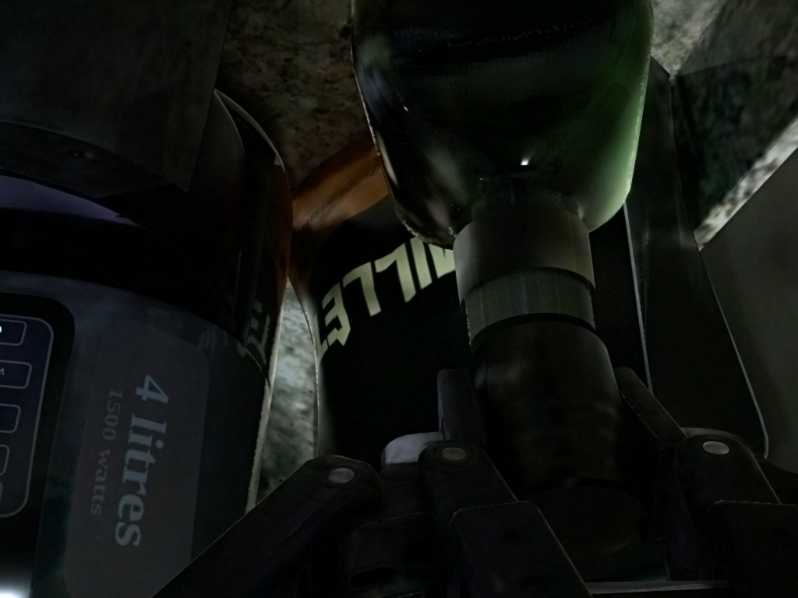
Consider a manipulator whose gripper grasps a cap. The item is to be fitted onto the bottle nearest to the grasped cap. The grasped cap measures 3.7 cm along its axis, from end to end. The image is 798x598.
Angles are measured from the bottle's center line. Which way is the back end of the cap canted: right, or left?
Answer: It's canted right.

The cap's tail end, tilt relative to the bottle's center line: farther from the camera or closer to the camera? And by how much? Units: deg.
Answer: closer, 14 deg

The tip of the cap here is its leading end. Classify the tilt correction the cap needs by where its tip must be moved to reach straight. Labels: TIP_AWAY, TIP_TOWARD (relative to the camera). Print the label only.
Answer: TIP_TOWARD

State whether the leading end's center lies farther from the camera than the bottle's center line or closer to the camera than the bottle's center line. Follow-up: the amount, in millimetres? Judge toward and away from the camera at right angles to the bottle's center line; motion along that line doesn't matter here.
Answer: farther, 2 mm

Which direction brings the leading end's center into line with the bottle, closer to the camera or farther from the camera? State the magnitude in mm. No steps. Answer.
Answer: closer, 2 mm

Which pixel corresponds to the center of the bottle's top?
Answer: (532, 343)

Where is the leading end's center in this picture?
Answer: (537, 369)

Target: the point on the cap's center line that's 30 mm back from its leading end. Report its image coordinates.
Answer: (560, 491)

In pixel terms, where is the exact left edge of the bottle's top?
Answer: (470, 350)

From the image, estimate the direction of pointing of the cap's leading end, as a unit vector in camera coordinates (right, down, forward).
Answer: [-0.01, -0.71, 0.71]

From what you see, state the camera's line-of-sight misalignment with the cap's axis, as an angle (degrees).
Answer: 51 deg

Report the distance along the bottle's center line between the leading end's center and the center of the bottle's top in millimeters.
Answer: 5 mm

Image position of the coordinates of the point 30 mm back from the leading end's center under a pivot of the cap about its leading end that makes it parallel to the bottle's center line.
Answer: (554, 506)

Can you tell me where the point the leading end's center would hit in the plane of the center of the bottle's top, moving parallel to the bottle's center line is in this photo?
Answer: (534, 347)
